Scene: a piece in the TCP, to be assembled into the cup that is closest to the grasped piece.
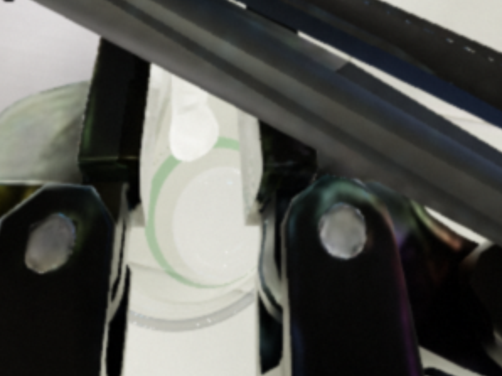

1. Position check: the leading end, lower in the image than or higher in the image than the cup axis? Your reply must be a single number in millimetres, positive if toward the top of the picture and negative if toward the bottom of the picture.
5.4
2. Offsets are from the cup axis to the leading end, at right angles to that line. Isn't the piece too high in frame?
Yes
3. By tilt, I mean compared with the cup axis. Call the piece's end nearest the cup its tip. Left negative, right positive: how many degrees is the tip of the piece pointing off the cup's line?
-12°
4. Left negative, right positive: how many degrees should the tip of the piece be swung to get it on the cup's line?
12°
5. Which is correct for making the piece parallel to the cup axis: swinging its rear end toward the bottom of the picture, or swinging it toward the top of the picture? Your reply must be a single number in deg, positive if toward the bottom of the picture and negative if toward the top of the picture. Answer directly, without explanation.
-2
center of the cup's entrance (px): (184,174)
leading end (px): (184,159)
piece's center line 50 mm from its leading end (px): (188,122)
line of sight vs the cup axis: 17 degrees
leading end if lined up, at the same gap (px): (184,174)
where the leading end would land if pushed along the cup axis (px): (184,159)
